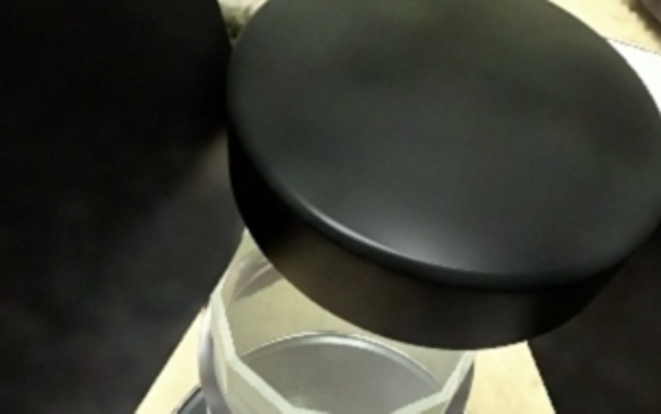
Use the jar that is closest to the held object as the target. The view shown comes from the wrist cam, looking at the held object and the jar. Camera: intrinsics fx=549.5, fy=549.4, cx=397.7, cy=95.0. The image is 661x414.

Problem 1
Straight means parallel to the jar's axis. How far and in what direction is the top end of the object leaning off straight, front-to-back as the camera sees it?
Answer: 8° toward the camera
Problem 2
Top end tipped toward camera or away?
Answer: toward
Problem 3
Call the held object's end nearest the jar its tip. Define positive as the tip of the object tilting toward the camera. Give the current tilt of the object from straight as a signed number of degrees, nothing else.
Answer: -8
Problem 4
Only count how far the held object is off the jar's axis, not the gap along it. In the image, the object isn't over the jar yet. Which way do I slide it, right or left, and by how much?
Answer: Left, 5.9 mm
